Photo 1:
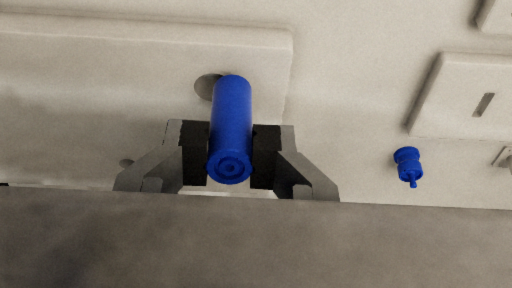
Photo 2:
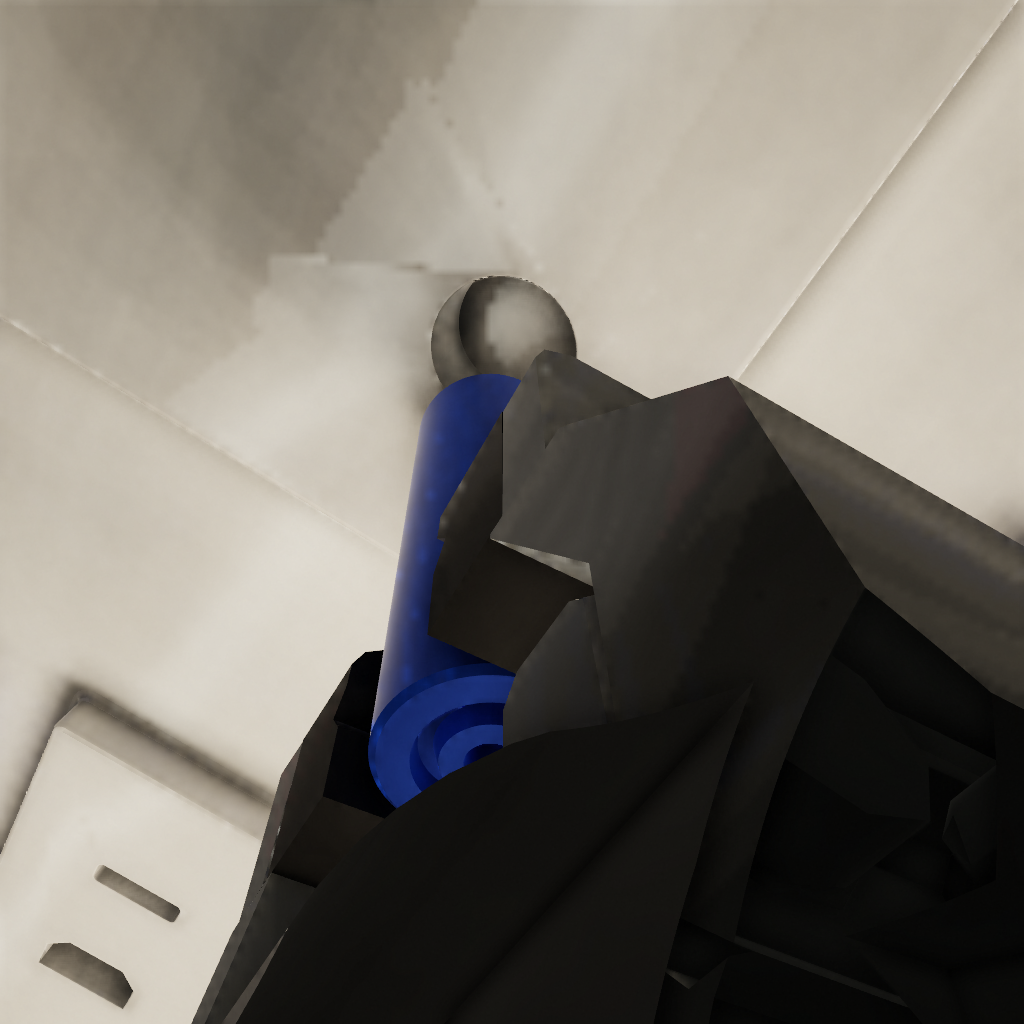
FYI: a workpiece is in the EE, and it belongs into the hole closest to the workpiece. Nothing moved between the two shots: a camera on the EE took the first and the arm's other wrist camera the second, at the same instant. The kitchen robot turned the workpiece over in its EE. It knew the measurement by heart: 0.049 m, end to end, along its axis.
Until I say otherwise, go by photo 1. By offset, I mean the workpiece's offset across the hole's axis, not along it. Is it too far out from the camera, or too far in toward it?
Too far in toward the camera, 4.2 mm.

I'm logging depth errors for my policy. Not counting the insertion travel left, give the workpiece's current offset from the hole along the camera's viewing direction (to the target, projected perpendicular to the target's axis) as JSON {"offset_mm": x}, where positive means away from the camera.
{"offset_mm": -4.2}

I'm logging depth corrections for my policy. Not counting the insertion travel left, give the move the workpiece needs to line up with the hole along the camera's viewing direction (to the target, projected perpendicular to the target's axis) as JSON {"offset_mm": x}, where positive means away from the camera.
{"offset_mm": 4.2}

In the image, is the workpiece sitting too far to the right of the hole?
Yes

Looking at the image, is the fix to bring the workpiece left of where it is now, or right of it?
The fix is to bring it left.

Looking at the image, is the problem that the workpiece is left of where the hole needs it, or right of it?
It's right of it.

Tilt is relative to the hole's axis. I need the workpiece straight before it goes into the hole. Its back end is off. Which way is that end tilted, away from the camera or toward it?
Toward the camera.

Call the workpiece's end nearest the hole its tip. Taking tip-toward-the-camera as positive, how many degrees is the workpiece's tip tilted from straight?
-13 degrees
